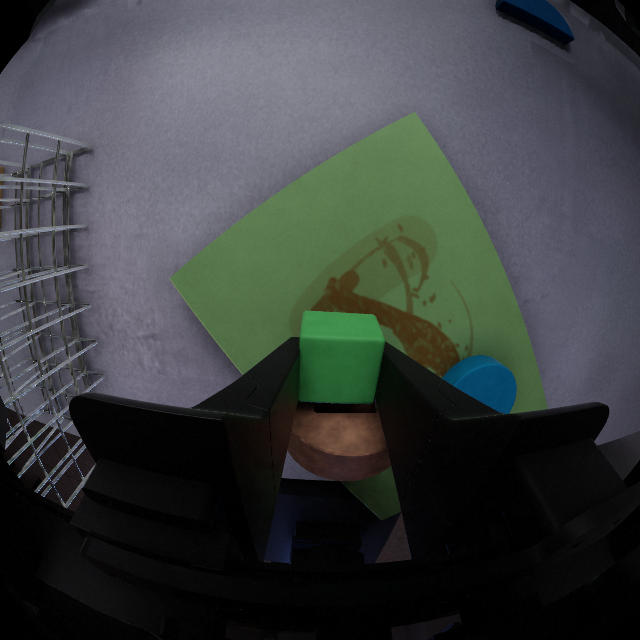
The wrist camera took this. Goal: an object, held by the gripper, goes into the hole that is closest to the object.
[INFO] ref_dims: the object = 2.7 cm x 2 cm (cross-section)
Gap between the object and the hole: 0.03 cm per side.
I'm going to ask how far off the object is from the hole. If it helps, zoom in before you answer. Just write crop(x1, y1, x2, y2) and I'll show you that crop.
crop(250, 290, 460, 500)
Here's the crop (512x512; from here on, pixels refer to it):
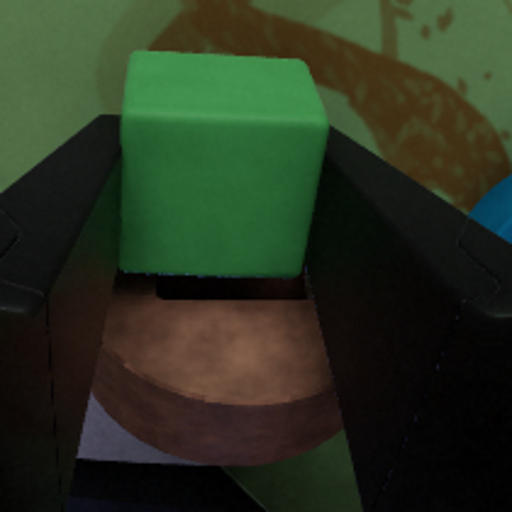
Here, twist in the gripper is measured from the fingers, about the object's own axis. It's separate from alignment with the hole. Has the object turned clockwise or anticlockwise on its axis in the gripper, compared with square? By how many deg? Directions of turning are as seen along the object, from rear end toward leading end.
1 deg clockwise
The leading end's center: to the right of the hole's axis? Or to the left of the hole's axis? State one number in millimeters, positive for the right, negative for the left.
-5.7
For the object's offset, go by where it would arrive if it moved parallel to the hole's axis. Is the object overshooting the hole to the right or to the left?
left
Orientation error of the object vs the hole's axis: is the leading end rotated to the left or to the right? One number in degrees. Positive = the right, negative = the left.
-1
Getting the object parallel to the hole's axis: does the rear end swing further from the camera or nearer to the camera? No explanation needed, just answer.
Nearer
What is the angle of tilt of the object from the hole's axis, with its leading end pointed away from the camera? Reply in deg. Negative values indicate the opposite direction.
-10
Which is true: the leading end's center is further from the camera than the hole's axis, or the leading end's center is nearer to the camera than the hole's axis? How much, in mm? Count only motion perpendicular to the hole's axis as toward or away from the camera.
3.5 mm nearer
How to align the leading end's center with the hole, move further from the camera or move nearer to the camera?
Further
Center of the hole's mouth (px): (241, 251)
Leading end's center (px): (207, 237)
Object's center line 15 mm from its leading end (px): (215, 155)
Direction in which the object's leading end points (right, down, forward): [-0.06, 0.91, 0.42]
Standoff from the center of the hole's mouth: 6.2 mm
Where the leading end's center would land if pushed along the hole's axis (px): (204, 263)
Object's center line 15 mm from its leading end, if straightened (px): (212, 166)
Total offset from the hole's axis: 6.7 mm
